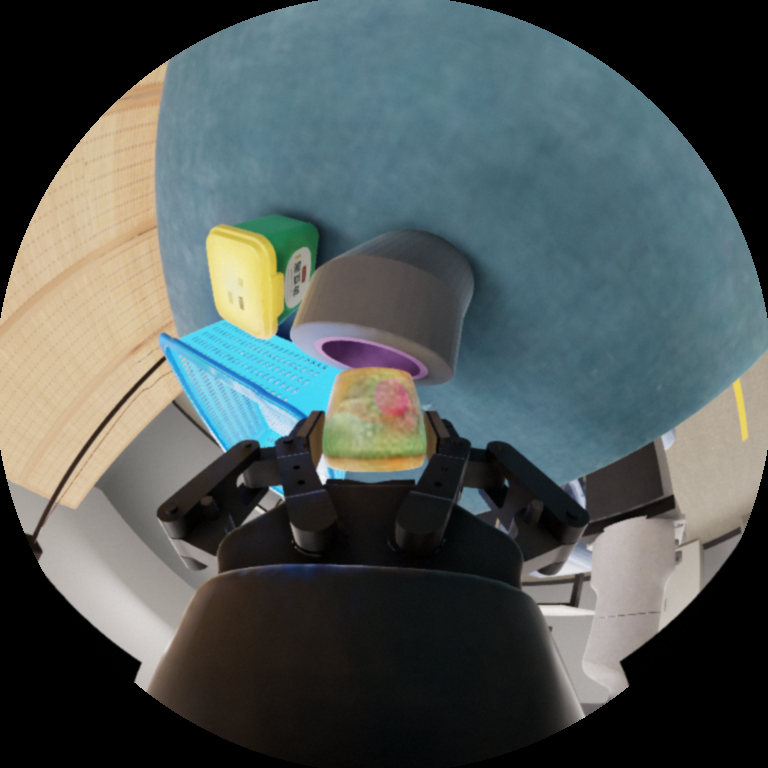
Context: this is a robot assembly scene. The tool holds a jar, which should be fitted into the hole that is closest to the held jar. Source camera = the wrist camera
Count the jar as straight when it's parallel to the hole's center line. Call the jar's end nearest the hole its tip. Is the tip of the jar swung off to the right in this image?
No.
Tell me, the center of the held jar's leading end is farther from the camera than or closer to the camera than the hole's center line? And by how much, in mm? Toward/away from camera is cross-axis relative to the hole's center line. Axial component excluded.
Can't tell exactly from this view: probably between 6.0 mm closer and 4.0 mm farther. I'd look again from closer, or from another side.
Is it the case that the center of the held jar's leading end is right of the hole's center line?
yes
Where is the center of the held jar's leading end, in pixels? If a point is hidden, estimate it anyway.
(373, 375)
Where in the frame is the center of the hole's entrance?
(370, 361)
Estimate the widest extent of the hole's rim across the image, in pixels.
102
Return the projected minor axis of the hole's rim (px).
28
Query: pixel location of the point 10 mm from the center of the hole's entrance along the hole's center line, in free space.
(366, 377)
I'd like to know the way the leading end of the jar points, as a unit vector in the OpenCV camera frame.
[-0.01, -0.98, 0.18]
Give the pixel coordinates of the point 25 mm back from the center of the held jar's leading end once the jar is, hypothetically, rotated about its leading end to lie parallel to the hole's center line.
(363, 416)
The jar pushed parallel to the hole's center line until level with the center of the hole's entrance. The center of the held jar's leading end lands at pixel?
(376, 364)
